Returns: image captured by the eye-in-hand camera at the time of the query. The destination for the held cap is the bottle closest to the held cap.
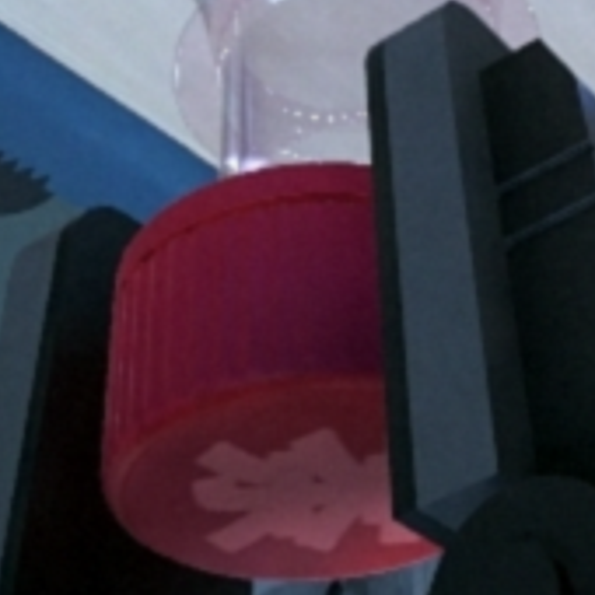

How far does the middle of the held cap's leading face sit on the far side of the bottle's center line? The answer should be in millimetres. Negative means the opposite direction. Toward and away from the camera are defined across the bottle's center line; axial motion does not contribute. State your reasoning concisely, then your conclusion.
Leading end at (317, 285), bottle at (374, 213)
Gap along the axis ≈ 8.4 mm
Pushed straight on, it lands at (312, 196)
Its miss has a component of 22.5 px nearer to the camera
Scale that way ≈ 7.81 px/mm
Offset = 22.5 / 7.81 = 2.9 mm
So: -2.9

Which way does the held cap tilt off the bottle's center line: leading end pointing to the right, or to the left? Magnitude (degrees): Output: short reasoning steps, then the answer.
Leading end at (317, 285)
10 mm back along its center line: (320, 407)
If it were straight, that would be at (323, 406)
The difference has a component of 3.8 px to the left
At about 14.5 px/mm, that's 3.8 / 14.5 = 0.3 mm
Its rear end leans asin(0.3 / 10) = 2° that way, so its leading end points to the right
So: Right, 2 degrees

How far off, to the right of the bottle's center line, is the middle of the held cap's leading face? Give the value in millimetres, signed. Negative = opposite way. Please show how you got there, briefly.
Leading end at (317, 285), bottle at (374, 213)
Gap along the axis ≈ 8.4 mm
Pushed straight on, it lands at (312, 196)
Its miss has a component of 60.6 px to the left
Scale that way ≈ 12.5 px/mm
Offset = 60.6 / 12.5 = 4.8 mm
So: -4.8
